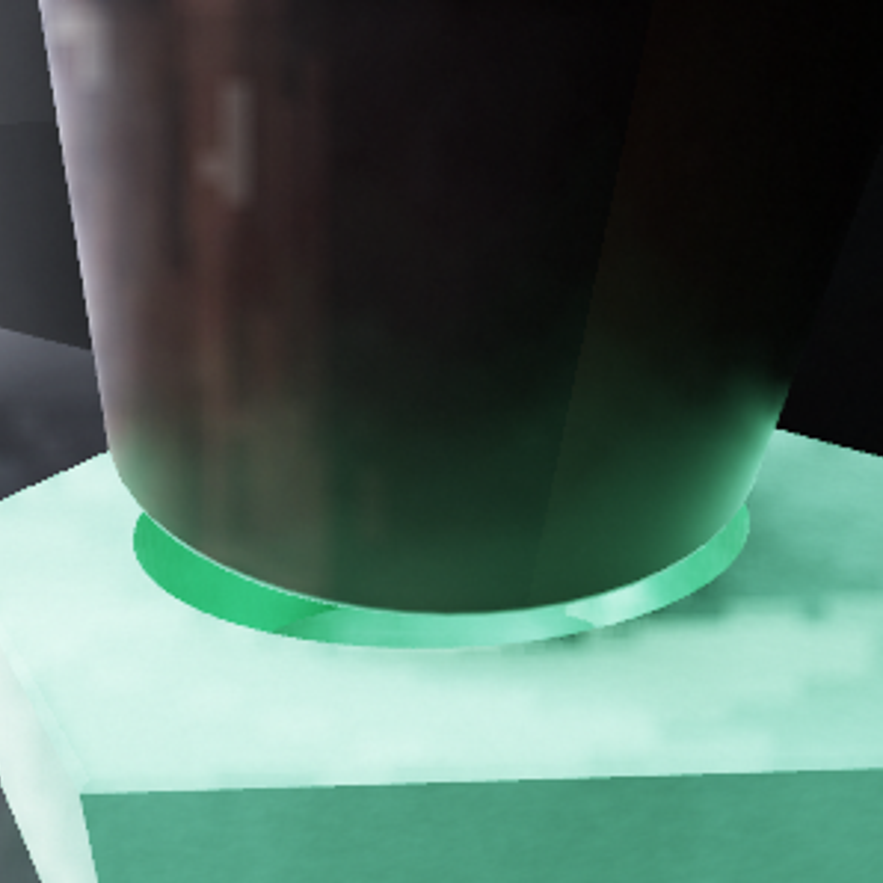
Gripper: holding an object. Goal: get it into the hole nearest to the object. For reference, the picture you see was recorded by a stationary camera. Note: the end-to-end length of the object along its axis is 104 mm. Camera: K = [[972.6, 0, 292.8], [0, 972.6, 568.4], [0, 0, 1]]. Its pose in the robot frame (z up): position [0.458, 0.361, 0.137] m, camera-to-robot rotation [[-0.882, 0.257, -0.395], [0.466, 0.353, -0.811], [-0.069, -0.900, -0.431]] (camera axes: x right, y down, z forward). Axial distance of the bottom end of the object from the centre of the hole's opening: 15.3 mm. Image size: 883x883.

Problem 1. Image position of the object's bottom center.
(426, 409)
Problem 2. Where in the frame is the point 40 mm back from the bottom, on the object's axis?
(458, 85)
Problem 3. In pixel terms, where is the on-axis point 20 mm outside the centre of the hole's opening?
(429, 364)
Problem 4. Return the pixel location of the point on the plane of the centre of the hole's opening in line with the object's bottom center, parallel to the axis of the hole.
(427, 515)
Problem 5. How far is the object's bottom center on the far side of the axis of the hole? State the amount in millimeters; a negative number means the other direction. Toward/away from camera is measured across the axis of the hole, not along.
-5.3
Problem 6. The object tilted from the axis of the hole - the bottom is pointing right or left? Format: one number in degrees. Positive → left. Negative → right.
+5
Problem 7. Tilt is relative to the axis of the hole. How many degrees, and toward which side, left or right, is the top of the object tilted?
5 degrees, right
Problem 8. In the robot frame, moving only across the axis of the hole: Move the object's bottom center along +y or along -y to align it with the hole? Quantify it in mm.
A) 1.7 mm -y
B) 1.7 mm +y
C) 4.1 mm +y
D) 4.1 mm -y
D
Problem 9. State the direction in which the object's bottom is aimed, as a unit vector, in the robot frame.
[-0.07, -0.26, -0.96]
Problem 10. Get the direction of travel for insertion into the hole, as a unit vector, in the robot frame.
[0.00, 0.00, -1.00]
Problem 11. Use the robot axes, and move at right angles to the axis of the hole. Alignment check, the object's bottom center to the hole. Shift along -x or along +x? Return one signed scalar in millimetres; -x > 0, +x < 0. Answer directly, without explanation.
+3.3
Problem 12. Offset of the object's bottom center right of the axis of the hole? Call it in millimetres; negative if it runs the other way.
-0.4
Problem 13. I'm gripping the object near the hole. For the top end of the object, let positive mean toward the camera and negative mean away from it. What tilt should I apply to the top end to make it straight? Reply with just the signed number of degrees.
-15
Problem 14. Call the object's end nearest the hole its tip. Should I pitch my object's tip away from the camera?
No.
